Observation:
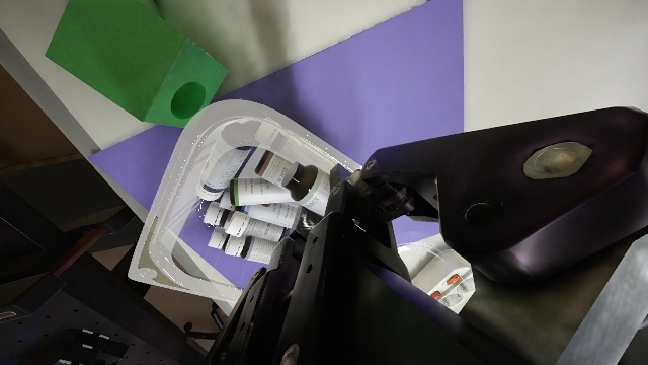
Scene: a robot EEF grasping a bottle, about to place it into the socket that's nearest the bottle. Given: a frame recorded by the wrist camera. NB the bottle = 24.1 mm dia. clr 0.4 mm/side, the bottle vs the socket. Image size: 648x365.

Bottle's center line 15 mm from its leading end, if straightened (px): (311, 189)
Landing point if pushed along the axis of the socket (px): (173, 92)
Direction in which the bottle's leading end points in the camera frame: [-0.76, -0.49, -0.42]

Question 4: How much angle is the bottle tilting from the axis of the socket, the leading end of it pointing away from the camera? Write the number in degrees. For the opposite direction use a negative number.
-20

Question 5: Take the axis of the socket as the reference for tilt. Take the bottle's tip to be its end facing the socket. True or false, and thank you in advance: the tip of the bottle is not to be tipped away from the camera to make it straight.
False
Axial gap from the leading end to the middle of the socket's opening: 73.8 mm

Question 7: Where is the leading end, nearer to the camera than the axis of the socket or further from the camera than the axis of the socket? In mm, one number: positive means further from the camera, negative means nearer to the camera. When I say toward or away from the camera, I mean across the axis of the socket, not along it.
-13.6
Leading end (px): (289, 173)
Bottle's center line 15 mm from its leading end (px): (311, 186)
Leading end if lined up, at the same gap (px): (292, 173)
